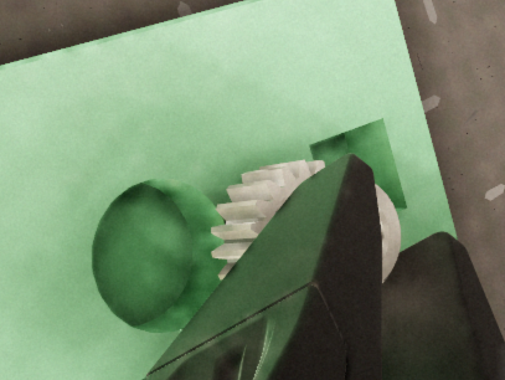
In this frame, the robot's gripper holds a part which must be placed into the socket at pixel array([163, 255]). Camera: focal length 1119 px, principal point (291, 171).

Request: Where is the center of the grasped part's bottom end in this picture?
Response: (273, 240)
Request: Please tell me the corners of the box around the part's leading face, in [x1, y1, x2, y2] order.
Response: [211, 166, 332, 315]
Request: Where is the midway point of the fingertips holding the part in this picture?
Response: (369, 209)
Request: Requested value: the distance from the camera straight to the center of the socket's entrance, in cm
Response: 17.2 cm
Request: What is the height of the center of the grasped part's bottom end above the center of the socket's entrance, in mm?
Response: 9.2 mm
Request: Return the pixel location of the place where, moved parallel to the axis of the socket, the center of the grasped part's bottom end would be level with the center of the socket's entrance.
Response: (242, 239)
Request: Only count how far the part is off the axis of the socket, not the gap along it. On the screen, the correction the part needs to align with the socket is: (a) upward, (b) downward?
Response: (b) downward
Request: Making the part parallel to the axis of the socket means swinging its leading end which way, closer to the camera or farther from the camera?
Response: Farther
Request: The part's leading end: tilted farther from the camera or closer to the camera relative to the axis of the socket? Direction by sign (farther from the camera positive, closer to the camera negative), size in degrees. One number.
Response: -3
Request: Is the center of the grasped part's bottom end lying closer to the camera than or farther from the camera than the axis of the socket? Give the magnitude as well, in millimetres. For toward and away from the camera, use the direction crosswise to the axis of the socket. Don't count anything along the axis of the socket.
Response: Farther, 14.0 mm
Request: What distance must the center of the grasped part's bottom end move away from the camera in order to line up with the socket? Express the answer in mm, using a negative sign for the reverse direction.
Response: -14.0
